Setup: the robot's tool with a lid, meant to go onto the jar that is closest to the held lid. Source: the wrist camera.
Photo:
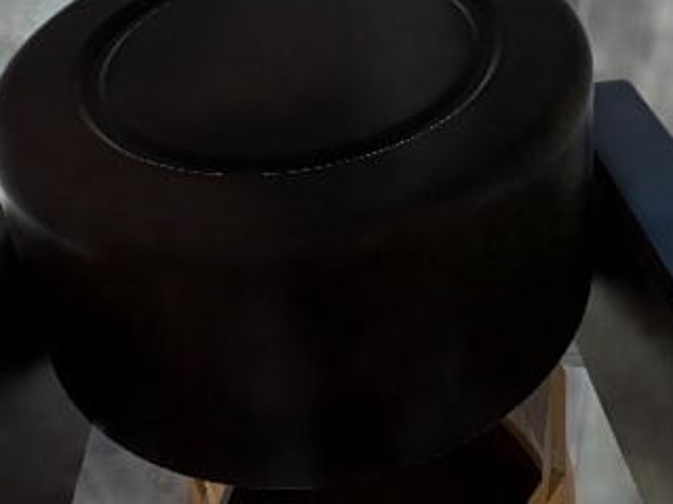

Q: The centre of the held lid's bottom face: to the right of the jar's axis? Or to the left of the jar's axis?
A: left

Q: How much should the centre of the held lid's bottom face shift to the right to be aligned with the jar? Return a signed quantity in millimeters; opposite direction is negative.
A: +2.8

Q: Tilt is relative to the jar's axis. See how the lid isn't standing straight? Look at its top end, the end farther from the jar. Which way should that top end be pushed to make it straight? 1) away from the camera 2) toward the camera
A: 2

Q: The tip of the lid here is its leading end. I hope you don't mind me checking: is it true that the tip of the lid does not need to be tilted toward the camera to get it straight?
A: Yes

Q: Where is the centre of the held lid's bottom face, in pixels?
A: (319, 246)

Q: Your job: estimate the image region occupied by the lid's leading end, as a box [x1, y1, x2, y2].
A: [45, 96, 592, 490]

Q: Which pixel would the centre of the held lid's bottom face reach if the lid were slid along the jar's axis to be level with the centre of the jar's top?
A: (342, 402)

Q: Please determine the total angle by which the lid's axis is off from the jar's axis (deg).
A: 12
